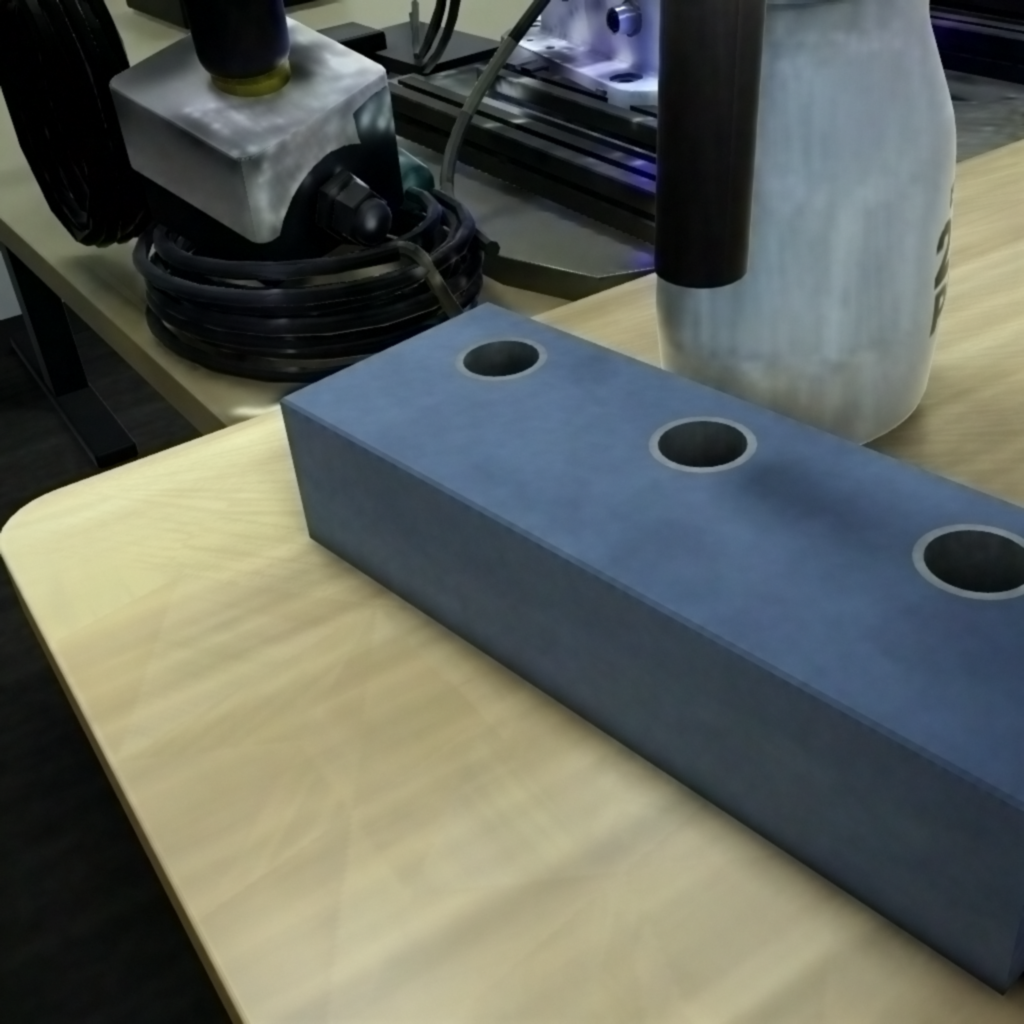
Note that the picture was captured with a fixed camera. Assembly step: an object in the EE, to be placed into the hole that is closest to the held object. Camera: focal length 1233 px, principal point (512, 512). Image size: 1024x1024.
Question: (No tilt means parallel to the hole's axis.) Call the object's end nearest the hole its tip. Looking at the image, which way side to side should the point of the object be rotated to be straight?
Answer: Right

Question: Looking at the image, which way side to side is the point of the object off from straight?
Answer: Left

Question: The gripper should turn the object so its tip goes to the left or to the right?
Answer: So the tip goes to the right.
